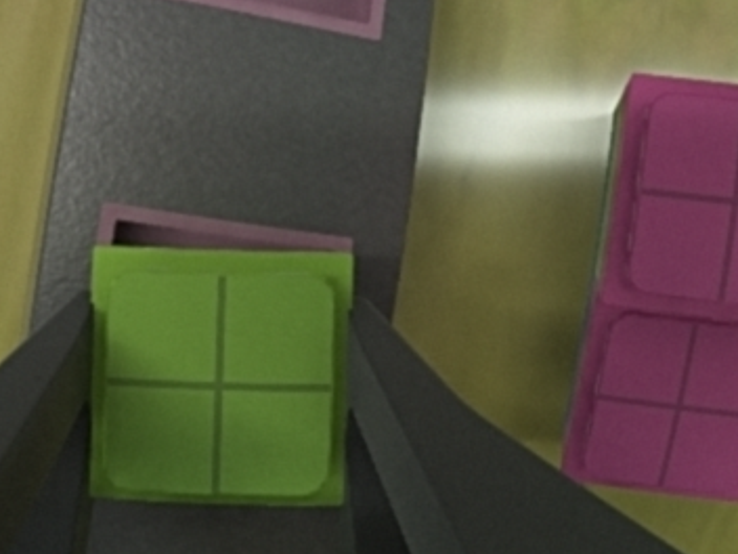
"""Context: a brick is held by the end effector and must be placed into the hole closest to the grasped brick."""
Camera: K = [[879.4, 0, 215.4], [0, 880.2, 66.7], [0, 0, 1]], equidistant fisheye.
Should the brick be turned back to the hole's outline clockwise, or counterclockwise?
clockwise
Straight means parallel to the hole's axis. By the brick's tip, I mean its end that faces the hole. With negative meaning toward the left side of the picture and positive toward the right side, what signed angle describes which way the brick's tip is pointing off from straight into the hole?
+14°
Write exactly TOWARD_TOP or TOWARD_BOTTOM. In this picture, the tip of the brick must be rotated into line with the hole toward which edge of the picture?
TOWARD_TOP
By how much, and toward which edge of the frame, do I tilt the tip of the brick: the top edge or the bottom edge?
5° toward the top edge
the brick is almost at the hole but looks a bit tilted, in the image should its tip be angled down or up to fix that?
its tip should be angled up.
